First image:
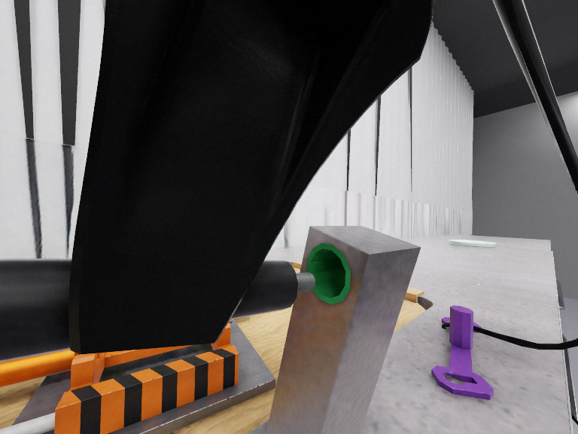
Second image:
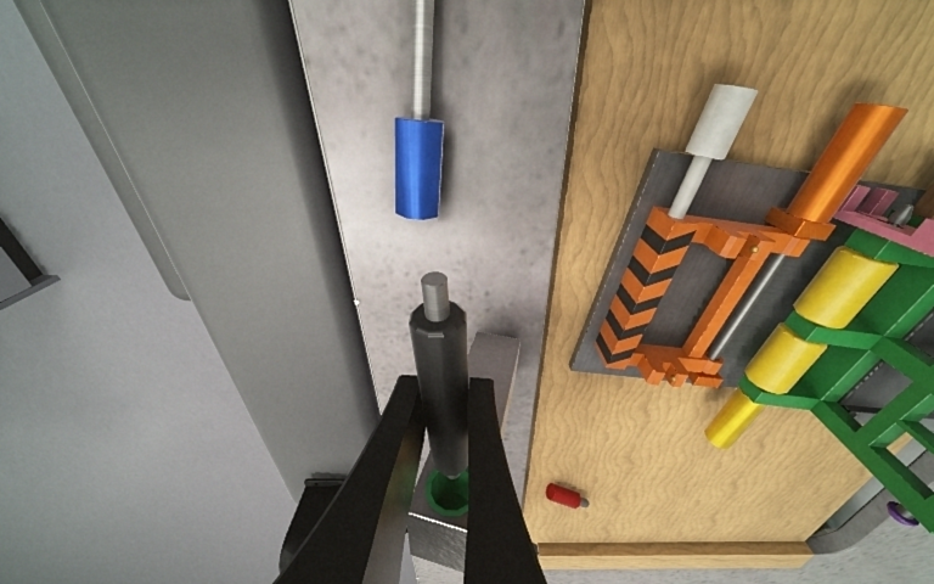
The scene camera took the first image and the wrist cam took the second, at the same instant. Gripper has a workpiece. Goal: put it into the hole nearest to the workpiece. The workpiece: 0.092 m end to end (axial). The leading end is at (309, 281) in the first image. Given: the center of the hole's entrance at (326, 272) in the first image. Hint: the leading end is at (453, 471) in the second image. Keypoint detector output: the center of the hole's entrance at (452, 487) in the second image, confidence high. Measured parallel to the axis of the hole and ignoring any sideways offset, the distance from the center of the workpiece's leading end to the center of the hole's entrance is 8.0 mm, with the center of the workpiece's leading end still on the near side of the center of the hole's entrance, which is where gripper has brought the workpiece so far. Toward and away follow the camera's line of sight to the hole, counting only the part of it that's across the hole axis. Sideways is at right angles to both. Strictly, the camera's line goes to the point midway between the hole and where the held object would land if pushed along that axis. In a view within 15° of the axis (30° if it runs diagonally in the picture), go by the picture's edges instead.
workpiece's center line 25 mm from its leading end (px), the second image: (449, 437)

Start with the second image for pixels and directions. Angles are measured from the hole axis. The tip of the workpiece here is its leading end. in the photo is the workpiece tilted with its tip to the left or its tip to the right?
right

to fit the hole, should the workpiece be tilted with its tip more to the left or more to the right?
left
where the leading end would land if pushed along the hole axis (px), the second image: (452, 482)
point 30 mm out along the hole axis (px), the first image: (250, 287)
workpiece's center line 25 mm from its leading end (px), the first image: (243, 287)

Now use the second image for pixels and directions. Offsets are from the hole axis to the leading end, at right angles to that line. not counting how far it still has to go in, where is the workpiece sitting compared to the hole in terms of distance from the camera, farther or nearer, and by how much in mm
farther, 1.9 mm
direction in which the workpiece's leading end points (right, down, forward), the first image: [0.76, 0.13, 0.64]
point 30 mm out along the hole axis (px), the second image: (452, 440)
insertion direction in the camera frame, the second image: [-0.03, 0.85, 0.53]
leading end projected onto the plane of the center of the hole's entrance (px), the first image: (325, 278)

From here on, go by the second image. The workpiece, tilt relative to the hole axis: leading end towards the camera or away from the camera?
away
